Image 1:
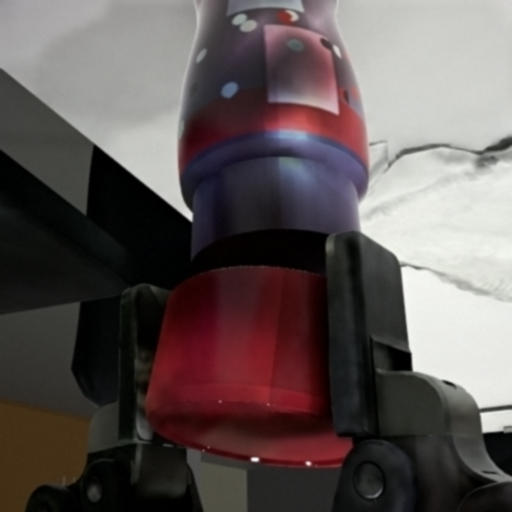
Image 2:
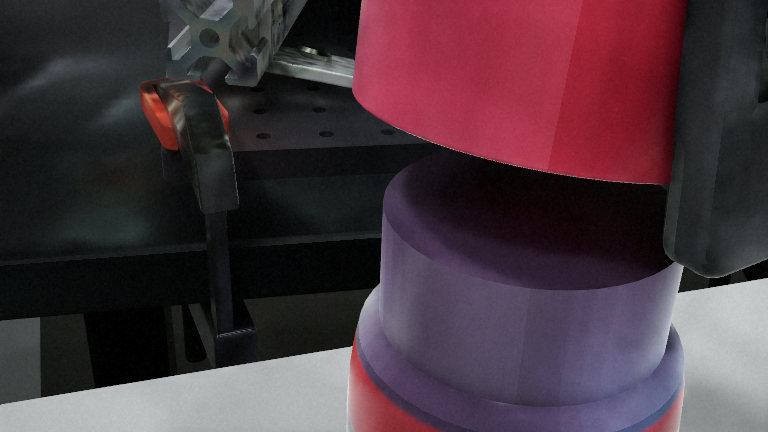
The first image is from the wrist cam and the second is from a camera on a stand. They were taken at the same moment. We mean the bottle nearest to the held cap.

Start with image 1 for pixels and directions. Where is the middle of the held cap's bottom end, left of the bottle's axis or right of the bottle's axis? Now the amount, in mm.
left, 1.1 mm

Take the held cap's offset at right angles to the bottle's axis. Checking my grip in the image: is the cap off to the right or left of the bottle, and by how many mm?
Left, 1.1 mm

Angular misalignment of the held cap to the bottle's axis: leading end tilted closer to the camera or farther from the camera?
farther

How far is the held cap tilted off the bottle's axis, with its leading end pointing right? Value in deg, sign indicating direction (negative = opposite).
9

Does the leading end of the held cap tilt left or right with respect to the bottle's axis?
right
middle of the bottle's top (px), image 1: x=277, y=270
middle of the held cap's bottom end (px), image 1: x=275, y=321
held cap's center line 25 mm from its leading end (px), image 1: x=261, y=429
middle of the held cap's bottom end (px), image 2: x=545, y=116
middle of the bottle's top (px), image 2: x=534, y=205
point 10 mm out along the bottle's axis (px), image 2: x=543, y=139
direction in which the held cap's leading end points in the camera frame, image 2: [-0.13, 0.92, 0.36]
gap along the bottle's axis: 12.9 mm
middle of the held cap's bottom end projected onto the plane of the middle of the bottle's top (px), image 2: x=534, y=201
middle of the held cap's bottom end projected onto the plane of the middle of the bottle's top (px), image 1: x=273, y=270
